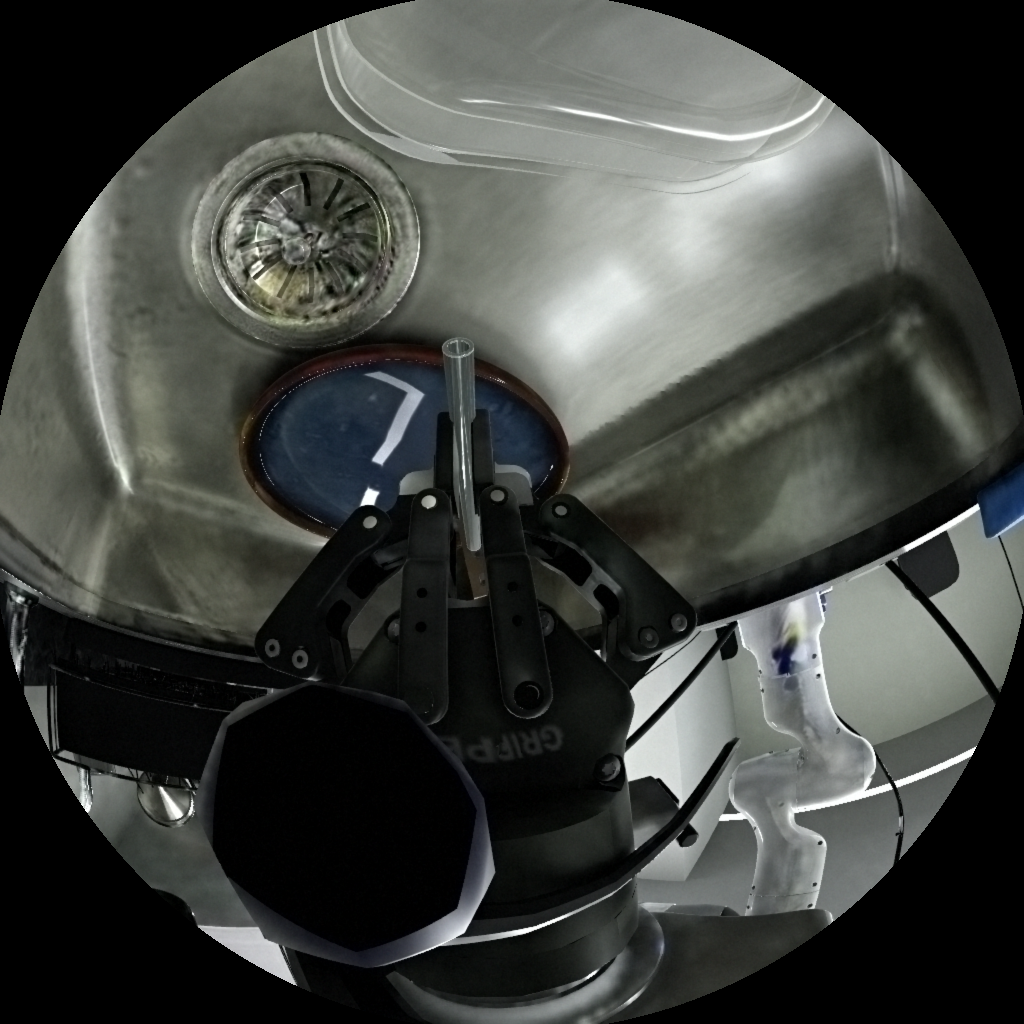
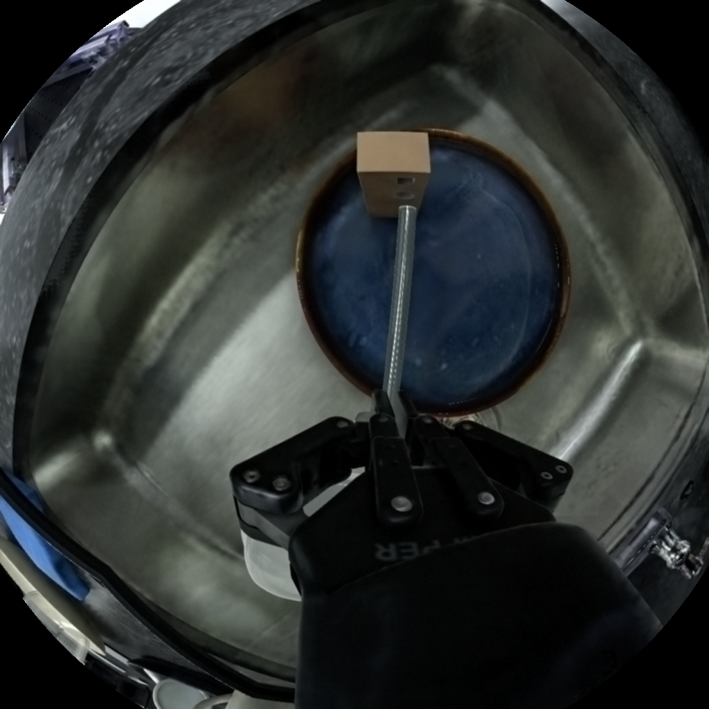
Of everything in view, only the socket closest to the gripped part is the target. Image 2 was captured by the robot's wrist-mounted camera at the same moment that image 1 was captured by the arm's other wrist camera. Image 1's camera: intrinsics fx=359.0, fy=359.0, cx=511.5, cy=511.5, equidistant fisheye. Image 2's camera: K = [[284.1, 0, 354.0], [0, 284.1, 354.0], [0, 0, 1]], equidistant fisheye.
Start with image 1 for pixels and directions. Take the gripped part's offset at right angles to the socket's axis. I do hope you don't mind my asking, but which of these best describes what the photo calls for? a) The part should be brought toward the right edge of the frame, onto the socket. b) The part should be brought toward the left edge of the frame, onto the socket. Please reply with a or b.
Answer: a
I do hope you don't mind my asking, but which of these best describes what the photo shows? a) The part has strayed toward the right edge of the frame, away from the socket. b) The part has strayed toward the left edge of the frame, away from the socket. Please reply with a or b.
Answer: b
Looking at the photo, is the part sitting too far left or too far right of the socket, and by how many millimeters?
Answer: Too far left, 2.1 mm
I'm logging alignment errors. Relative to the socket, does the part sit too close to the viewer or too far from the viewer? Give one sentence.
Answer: It sits too far from the viewer.
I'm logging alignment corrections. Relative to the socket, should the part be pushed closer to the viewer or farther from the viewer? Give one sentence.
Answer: It should be pushed closer to the viewer.
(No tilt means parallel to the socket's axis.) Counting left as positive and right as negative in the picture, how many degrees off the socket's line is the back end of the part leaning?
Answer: -4°
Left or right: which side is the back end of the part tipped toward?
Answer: Right
